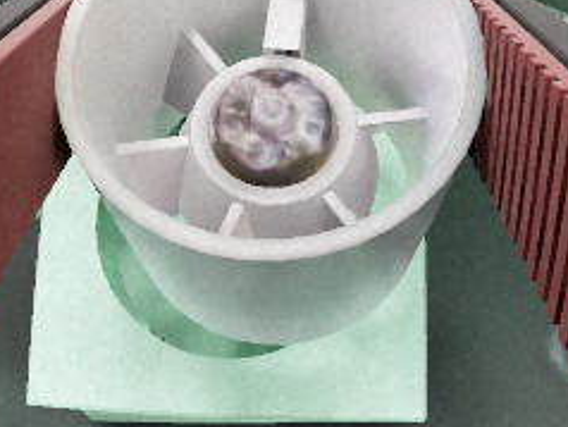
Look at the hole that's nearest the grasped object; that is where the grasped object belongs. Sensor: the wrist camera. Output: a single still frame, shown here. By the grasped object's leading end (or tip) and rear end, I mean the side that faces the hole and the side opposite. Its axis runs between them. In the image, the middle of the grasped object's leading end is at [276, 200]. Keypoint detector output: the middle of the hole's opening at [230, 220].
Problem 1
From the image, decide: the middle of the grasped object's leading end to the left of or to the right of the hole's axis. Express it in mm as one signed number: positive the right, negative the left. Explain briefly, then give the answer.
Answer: Leading end at [276, 200], hole at [230, 220]
Gap along the axis ≈ 14.8 mm
Pushed straight in, it lands at [278, 218]
Its miss has a component of 47.6 px to the right
Scale that way ≈ 4.81 px/mm
Offset = 47.6 / 4.81 = 9.9 mm
=> 9.9

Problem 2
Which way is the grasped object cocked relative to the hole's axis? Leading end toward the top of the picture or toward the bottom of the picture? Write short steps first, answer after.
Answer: Leading end at [276, 200]
50 mm back along its center line: [270, 66]
If it were straight, that would be at [268, 104]
The difference has a component of 38.8 px toward the top of the picture
At about 6.94 px/mm, that's 38.8 / 6.94 = 5.6 mm
Its rear end leans asin(5.6 / 50) = 6° that way, so its leading end points toward the bottom of the picture
=> Down
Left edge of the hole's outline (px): [95, 220]
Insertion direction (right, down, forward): [0.02, 0.32, 0.95]
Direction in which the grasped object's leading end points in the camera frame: [0.01, 0.42, 0.91]
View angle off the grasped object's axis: 21°
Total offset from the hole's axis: 9.9 mm
